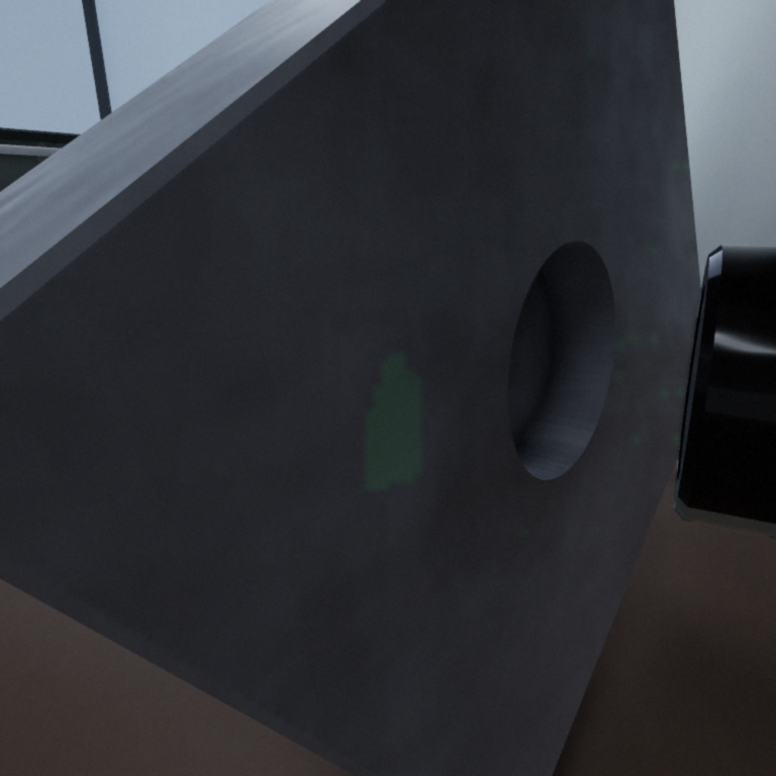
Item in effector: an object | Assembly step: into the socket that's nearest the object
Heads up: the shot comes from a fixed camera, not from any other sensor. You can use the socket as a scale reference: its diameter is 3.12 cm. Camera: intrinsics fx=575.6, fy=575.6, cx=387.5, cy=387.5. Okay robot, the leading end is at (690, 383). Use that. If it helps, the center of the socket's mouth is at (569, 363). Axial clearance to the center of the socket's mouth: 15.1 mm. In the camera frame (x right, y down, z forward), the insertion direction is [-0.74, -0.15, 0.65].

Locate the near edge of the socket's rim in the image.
(510, 355)

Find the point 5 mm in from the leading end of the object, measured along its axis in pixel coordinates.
(742, 388)

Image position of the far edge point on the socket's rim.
(612, 369)

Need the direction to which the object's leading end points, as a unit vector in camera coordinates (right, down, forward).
[-0.89, -0.12, 0.44]

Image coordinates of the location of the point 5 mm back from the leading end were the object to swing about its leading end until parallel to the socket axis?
(741, 390)

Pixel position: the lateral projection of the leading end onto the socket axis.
(695, 379)

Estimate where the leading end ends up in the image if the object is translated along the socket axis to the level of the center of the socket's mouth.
(562, 366)

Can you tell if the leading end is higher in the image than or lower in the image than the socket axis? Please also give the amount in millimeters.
0.5 mm lower

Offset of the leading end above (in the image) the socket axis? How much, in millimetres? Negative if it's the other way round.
-0.5

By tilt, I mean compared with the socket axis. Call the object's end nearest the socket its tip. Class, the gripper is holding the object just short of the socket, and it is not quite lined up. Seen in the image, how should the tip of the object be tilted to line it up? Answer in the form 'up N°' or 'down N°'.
up 2°

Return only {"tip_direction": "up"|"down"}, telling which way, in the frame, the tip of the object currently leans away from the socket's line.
{"tip_direction": "down"}

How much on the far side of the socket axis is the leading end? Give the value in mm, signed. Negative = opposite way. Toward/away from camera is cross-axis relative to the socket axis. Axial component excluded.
-1.7

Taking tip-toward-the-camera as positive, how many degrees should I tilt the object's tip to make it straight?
-15 degrees

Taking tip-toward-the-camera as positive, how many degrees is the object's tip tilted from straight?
15 degrees
